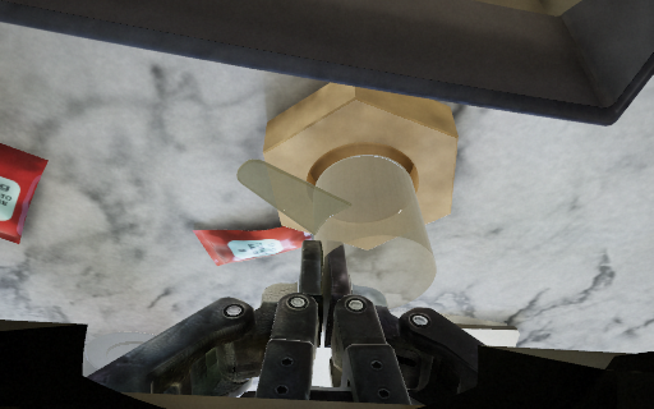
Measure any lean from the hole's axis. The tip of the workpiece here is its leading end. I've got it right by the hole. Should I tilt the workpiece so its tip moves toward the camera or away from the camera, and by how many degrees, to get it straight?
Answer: Tip toward the camera, 2°

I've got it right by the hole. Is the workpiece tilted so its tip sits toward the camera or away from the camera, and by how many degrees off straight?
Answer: Tip away from the camera, 2°

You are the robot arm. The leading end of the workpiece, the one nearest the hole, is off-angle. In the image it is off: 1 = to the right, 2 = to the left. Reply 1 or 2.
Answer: 2

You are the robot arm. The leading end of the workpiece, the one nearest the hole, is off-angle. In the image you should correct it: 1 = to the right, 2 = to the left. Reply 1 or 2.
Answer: 1

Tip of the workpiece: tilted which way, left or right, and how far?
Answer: 3° to the left
